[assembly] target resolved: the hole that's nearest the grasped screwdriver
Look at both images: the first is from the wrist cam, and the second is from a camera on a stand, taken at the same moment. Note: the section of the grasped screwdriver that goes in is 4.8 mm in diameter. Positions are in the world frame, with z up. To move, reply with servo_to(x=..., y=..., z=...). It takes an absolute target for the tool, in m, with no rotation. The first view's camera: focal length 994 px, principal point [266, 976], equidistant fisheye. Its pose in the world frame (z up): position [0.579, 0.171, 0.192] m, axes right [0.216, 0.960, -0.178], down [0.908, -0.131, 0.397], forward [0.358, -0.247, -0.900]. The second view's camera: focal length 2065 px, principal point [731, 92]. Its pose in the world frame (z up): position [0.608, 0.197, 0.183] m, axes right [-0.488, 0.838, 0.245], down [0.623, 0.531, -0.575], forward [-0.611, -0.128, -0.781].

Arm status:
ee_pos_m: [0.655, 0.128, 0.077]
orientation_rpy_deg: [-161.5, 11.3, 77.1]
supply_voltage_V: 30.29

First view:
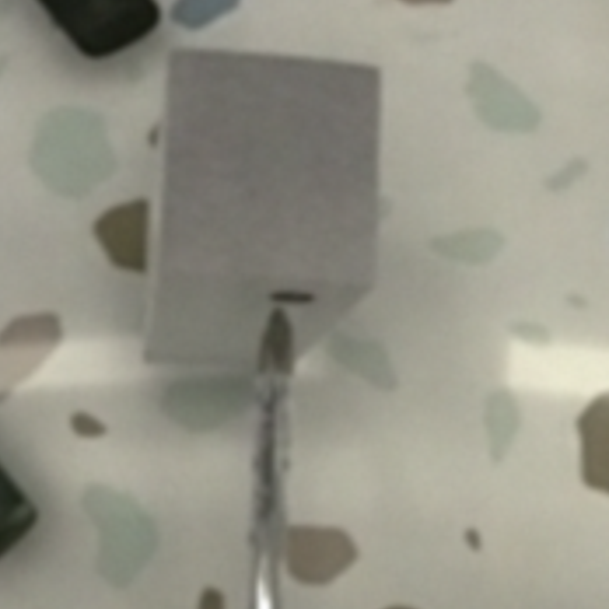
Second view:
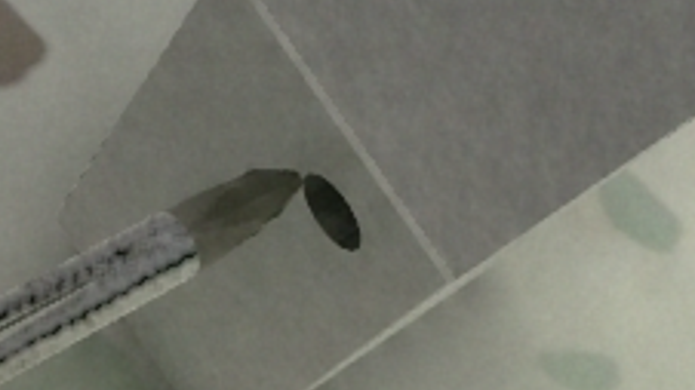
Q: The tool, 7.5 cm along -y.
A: servo_to(x=0.655, y=0.053, z=0.077)
